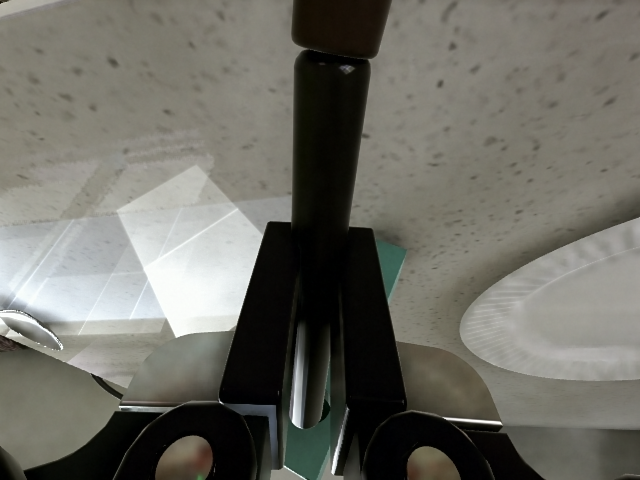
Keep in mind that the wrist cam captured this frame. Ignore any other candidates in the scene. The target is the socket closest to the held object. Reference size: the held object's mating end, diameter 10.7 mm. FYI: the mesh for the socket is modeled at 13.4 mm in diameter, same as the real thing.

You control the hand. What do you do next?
Swing the held object's tail end 5 degrees to the left and 14 degrees toward the bottom of the picture, pivoting on its leading end. Shift the held object 1.9 mm to the right and 6.1 mm toward the top of the picture. Then guide it straight in.
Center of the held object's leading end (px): (305, 413)
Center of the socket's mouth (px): (312, 403)
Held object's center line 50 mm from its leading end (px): (312, 311)
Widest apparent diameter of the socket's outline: 40 px
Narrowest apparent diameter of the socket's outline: 36 px
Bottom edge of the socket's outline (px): (312, 424)
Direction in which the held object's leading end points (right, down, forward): [-0.06, 0.80, 0.60]
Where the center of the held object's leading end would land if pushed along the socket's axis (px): (307, 422)
